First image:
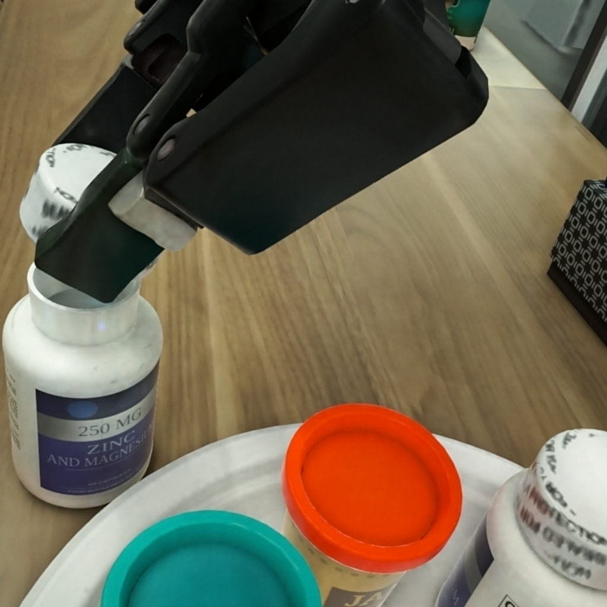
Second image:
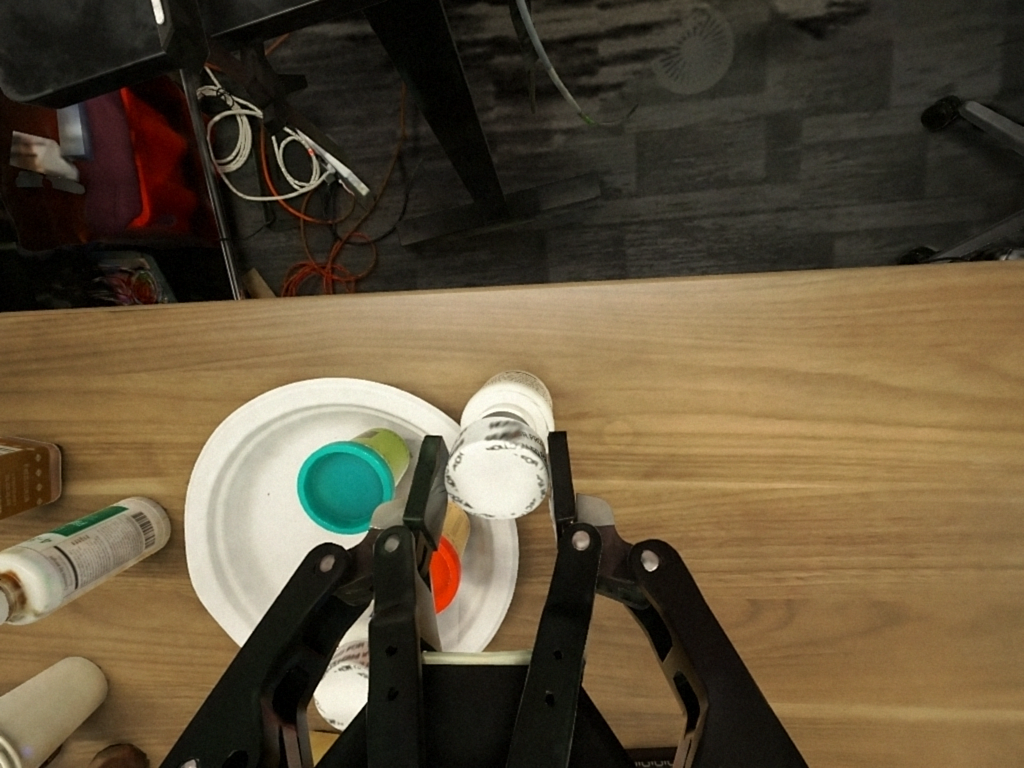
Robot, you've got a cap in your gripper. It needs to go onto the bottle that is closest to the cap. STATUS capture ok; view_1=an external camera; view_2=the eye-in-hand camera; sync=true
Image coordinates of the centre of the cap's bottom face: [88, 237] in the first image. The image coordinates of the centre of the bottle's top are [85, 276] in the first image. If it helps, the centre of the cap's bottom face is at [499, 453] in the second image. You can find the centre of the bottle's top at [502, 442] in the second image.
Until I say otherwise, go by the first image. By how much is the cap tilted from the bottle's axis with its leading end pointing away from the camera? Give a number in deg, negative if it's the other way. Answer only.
-1

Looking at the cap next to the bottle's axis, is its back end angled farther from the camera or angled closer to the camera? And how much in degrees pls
farther, 1°

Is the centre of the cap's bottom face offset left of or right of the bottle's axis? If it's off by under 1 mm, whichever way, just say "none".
none

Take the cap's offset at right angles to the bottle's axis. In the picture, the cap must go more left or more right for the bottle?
More left
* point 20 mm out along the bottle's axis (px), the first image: [86, 217]
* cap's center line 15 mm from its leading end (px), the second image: [496, 479]
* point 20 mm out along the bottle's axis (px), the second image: [497, 457]
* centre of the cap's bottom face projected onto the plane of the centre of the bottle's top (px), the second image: [502, 443]
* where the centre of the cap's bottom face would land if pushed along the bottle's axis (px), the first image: [87, 276]
